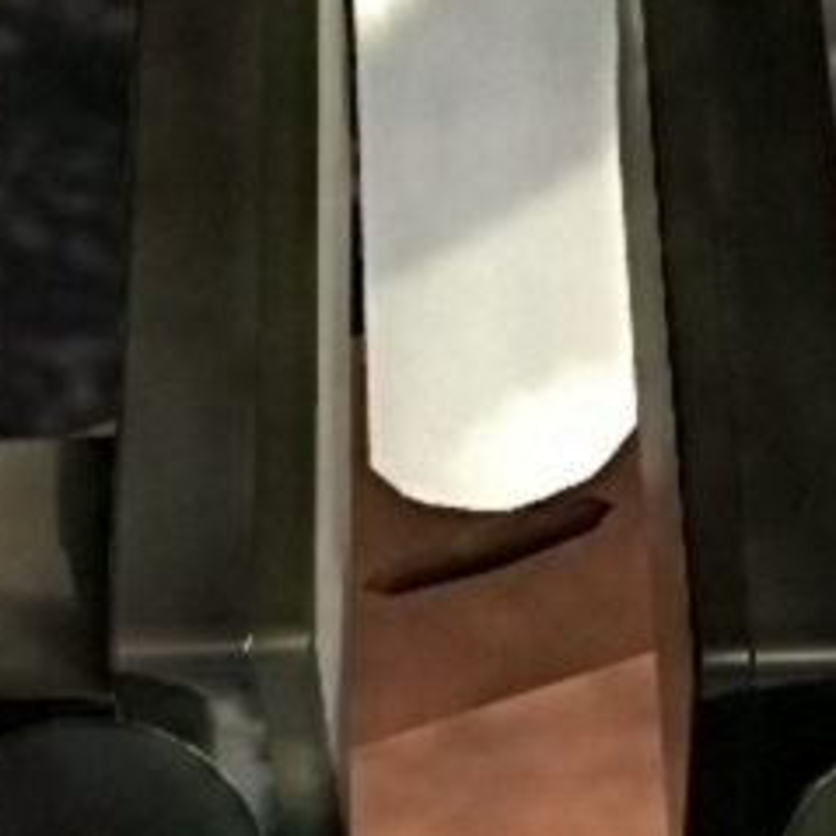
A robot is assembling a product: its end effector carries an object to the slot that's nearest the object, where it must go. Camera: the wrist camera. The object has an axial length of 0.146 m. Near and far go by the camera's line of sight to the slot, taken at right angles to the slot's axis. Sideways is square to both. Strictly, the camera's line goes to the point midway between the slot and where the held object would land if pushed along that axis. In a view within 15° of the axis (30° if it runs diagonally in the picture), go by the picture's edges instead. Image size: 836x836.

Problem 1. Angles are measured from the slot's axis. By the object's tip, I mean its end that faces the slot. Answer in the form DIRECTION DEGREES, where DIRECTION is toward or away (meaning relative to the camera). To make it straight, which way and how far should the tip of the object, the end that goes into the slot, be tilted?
toward 12
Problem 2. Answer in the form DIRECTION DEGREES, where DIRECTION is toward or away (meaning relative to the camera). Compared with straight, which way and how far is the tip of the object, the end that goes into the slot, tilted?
away 12
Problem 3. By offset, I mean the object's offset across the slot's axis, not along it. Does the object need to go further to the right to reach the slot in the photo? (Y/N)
N
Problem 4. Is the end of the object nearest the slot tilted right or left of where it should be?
left
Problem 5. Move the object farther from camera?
Yes
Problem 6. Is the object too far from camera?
No
